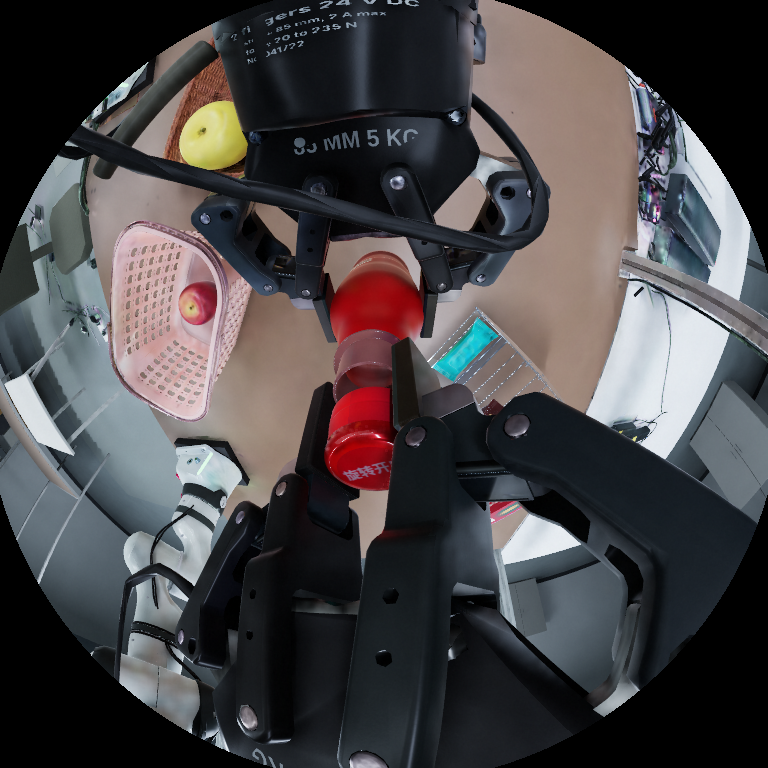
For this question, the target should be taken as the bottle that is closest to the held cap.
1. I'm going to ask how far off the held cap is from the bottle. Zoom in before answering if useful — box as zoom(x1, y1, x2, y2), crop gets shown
zoom(270, 340, 450, 520)
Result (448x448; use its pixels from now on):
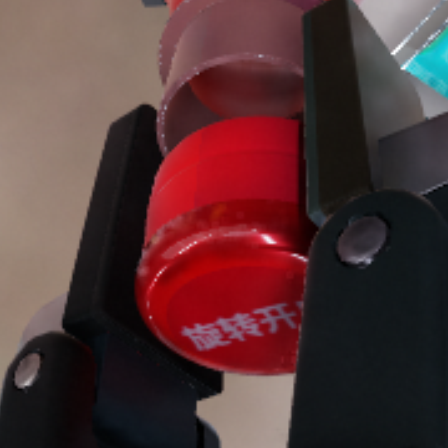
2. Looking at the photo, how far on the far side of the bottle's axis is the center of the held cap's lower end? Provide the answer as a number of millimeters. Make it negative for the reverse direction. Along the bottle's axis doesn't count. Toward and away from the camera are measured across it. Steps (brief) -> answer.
Leading end at [263, 199], bottle at [249, 137]
Gap along the axis ≈ 2.9 mm
Pushed straight on, it lands at [264, 185]
Its miss has a component of 46.6 px to the far side
Scale that way ≈ 6.12 px/mm
Offset = 46.6 / 6.12 = 7.6 mm
=> 7.6
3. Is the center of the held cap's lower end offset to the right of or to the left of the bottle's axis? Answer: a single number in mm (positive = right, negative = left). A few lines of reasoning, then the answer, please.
Leading end at [263, 199], bottle at [249, 137]
Gap along the axis ≈ 2.9 mm
Pushed straight on, it lands at [264, 185]
Its miss has a component of 18.0 px right
Scale that way ≈ 7.81 px/mm
Offset = 18.0 / 7.81 = 2.3 mm
=> 2.3
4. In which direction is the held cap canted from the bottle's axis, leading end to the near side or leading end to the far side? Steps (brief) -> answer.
If it were straight, the held cap would be seen about 41° from end-on
It's seen about 45° from end-on
Its back end leans 45 - 41 = 4° to the far side, so its leading end points to the near side
=> near side
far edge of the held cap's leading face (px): [257, 268]
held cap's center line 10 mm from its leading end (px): [260, 259]
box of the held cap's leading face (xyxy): [154, 113, 372, 268]
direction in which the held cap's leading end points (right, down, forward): [0.01, -0.61, 0.79]
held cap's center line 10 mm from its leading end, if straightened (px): [260, 255]
